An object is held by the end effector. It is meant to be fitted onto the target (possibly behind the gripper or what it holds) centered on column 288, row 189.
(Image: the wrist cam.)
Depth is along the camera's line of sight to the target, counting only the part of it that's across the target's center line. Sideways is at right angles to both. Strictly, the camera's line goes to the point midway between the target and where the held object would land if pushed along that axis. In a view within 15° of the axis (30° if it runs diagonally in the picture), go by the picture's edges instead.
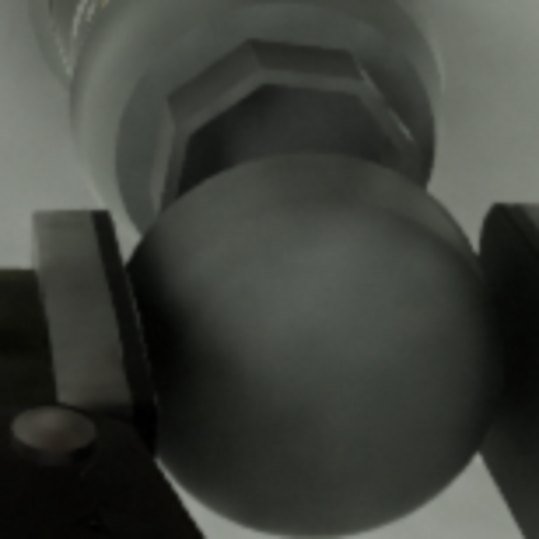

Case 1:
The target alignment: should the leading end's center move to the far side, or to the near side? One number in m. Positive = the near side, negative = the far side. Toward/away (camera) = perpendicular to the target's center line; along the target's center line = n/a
0.0004

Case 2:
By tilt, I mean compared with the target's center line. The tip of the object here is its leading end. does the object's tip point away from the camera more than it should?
yes

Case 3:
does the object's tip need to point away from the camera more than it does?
no

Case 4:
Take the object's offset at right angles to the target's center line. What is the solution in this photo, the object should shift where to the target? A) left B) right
B

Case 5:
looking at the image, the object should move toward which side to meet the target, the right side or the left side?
the right side

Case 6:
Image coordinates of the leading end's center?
(297, 331)

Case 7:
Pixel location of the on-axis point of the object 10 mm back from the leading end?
(321, 381)

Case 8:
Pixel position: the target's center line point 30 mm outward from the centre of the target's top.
(347, 336)

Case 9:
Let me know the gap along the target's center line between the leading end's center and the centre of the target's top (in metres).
0.0257 m

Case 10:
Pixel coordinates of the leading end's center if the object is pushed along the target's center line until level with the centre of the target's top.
(253, 205)

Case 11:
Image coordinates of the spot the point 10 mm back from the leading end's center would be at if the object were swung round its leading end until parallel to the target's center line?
(318, 390)

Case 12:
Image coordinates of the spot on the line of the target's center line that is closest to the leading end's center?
(338, 312)
